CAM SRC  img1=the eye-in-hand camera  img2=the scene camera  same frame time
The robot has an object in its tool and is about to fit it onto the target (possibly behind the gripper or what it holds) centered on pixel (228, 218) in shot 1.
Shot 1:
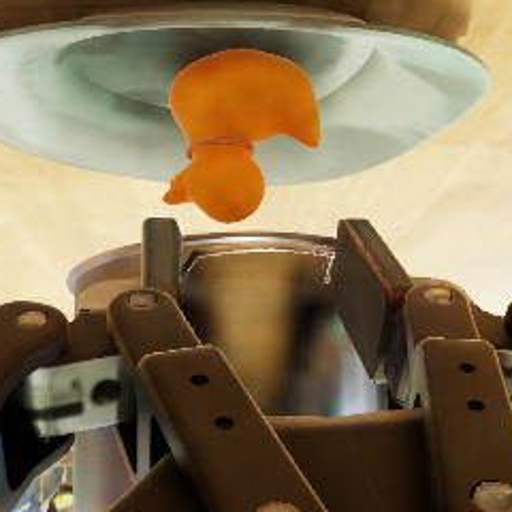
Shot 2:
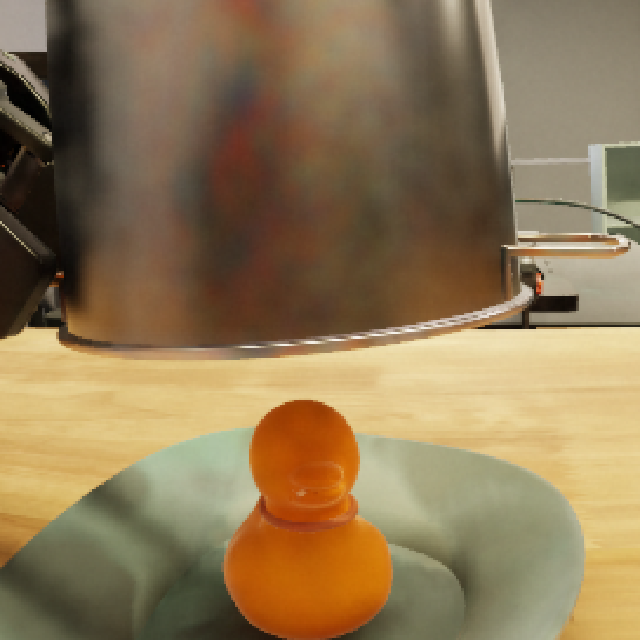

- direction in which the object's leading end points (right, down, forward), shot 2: [0.09, 0.99, 0.07]
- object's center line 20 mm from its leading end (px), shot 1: [230, 347]
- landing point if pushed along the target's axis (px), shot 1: [227, 217]
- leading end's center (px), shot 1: [227, 281]
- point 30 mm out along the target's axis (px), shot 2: [294, 264]
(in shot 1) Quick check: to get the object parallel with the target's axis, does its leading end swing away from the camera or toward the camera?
toward
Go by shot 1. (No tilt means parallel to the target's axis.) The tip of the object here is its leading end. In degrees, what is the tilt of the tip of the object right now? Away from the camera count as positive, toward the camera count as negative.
+3°
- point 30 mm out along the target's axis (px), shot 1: [228, 315]
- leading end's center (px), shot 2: [294, 314]
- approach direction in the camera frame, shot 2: [0.05, 0.99, 0.11]
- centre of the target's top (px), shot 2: [301, 406]
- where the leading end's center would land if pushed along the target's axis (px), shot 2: [298, 407]
